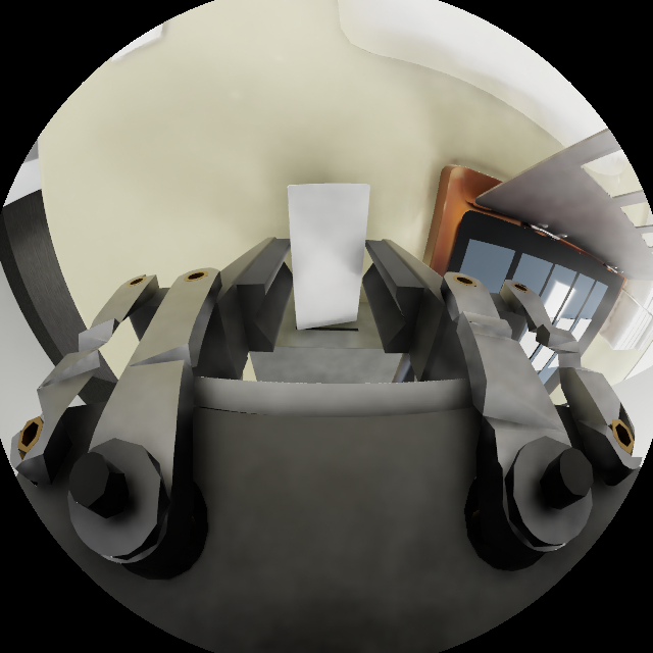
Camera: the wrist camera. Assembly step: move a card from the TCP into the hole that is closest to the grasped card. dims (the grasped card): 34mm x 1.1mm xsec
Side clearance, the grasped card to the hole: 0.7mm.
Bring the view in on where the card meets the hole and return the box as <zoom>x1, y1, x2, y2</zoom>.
<zoom>240, 150, 450, 360</zoom>
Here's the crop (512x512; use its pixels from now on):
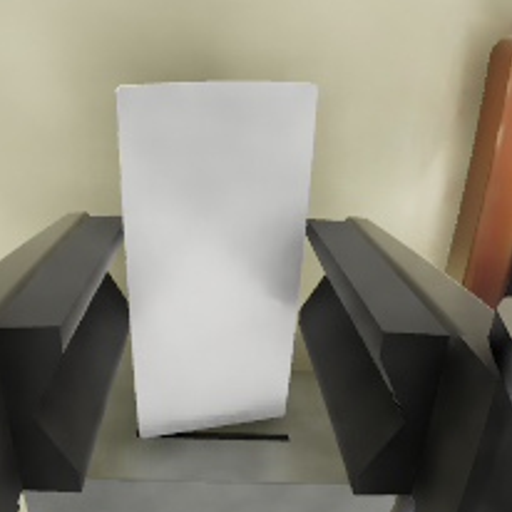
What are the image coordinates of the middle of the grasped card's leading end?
(213,425)
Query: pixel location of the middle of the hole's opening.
(212,435)
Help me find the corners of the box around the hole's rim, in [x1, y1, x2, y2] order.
[134, 430, 289, 441]
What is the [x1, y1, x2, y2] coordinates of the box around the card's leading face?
[139, 412, 284, 438]
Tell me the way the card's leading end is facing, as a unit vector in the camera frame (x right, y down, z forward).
[-0.01, 0.75, 0.66]
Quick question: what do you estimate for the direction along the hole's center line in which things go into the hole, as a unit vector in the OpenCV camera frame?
[-0.04, 0.77, 0.63]
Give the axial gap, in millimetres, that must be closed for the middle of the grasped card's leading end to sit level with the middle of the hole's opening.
2 mm
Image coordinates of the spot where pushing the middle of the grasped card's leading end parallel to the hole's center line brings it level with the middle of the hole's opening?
(213,431)
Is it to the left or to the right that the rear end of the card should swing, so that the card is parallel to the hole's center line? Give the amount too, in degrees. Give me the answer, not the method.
Right, 1 deg
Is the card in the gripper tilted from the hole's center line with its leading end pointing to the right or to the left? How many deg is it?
Right, 1 deg
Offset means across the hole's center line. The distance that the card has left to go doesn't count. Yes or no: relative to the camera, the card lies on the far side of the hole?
Yes
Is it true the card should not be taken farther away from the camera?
Yes
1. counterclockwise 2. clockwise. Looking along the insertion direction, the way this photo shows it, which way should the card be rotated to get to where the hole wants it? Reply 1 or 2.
2
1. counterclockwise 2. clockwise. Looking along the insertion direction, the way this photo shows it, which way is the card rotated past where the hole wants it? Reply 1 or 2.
1
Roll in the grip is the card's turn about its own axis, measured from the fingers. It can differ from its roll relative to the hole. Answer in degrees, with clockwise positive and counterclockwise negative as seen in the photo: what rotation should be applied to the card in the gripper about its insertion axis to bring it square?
+14°
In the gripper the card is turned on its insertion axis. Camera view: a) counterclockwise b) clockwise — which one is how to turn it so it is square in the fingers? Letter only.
b
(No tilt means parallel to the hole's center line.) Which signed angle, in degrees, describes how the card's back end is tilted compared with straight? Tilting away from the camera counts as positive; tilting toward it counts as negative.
-2°
